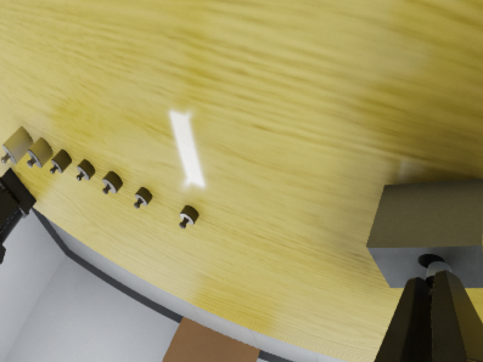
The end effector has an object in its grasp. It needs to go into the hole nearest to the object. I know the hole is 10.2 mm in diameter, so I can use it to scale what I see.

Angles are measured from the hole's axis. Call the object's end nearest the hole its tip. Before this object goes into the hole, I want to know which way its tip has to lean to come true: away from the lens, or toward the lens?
Toward the lens
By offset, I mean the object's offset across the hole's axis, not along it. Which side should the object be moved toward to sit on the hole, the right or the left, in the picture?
left
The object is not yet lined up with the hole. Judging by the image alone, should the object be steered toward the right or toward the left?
Toward the left
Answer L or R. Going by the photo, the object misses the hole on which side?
R
